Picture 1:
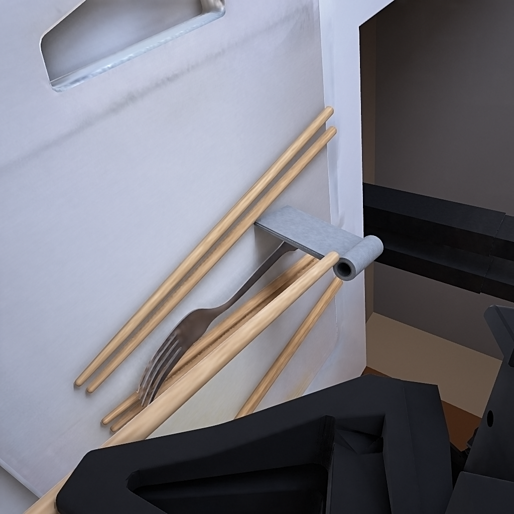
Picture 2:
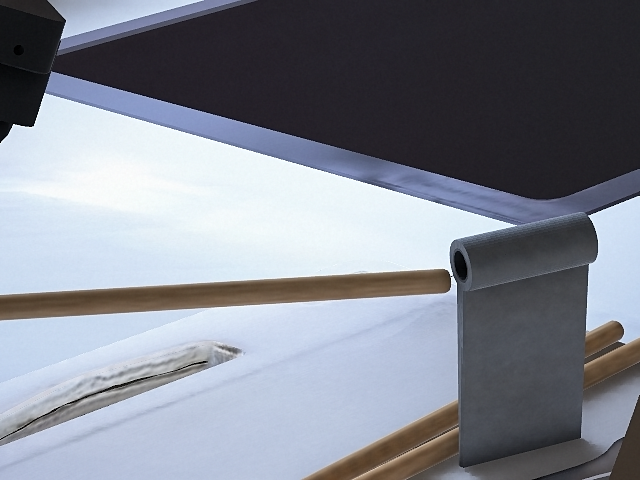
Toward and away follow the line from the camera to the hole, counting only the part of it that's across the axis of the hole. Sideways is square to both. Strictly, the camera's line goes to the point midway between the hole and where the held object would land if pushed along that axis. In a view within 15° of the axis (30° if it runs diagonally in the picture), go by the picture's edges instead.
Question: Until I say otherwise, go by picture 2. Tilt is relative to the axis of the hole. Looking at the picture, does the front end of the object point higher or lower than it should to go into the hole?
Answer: lower

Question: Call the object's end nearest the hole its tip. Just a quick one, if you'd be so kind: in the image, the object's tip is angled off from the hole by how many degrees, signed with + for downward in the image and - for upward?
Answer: +9°

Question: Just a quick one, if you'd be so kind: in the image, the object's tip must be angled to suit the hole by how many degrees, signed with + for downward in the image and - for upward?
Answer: -9°

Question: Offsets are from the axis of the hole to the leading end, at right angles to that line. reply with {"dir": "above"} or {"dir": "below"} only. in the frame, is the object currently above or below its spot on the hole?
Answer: {"dir": "below"}

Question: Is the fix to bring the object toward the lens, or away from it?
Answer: Toward the lens, 8.7 mm.

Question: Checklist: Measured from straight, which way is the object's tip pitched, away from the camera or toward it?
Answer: The tip is pitched 2° toward the camera.

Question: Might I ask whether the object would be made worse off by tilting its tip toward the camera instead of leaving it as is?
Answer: Yes

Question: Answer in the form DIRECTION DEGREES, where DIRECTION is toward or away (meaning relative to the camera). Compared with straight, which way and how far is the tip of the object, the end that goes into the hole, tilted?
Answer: toward 2
